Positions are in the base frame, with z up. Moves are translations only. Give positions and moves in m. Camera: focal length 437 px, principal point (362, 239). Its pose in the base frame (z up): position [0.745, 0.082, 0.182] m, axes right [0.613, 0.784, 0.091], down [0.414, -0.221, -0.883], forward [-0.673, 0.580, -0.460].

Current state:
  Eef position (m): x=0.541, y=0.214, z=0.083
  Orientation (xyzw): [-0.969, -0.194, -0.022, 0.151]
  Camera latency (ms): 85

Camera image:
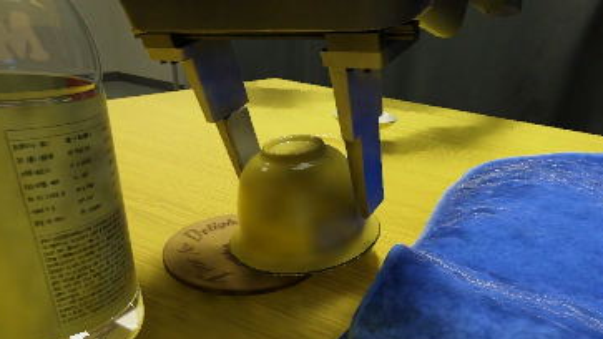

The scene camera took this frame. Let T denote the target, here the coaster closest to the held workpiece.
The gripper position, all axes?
x=0.541, y=0.214, z=0.083

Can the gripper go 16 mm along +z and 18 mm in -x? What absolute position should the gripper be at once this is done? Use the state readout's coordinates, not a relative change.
x=0.523, y=0.214, z=0.099

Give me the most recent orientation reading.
[-0.969, -0.194, -0.022, 0.151]
